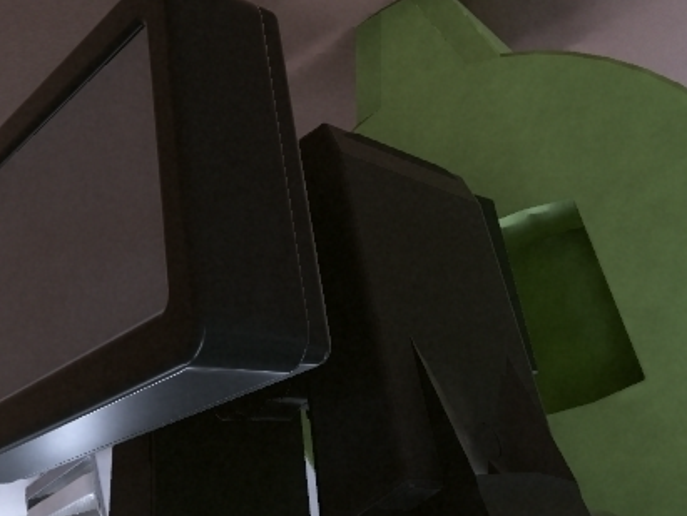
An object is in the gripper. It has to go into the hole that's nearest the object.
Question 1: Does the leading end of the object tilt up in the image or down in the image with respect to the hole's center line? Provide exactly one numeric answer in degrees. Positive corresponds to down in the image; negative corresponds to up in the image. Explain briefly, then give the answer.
Leading end at [434, 314]
50 mm back along its center line: [107, 267]
If it were straight, that would be at [210, 299]
The difference has a component of 26.7 px up in the image
At about 10.99 px/mm, that's 26.7 / 10.99 = 2.4 mm
Its tail end leans asin(2.4 / 50) = 3° that way, so its leading end points down in the image
=> 3
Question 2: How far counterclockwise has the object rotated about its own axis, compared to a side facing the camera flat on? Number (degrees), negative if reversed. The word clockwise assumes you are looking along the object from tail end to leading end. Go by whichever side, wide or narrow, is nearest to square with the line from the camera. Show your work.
Across its leading end, its midline runs from [417, 235] to [452, 399]
Square to the camera, that would run from [444, 230] to [423, 400]
So it's rolled about 24° counterclockwise
=> 24
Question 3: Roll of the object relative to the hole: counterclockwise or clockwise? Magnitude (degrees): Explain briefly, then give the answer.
Across its leading end, its midline runs from [417, 235] to [452, 399]
Matched to the hole, that would run from [415, 236] to [455, 398]
So it's rolled about 2° clockwise
=> 2° clockwise
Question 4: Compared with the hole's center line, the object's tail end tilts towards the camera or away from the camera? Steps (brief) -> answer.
If it were straight, the object would be seen about 22° from end-on
It's seen about 39° from end-on
Its tail end leans 39 - 22 = 17° away from the camera, so its leading end points towards the camera
=> away
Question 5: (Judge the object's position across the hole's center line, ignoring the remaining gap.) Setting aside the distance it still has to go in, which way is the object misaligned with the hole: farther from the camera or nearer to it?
Farther
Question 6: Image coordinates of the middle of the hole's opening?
[505, 320]
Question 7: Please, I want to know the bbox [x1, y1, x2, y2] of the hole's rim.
[386, 190, 649, 444]
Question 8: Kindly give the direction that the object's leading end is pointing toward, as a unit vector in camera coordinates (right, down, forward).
[0.76, 0.18, 0.63]
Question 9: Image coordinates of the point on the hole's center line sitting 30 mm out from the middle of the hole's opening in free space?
[418, 314]
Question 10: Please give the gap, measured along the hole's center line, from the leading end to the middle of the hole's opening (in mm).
7.7
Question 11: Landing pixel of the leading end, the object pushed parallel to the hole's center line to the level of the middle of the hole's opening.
[455, 315]
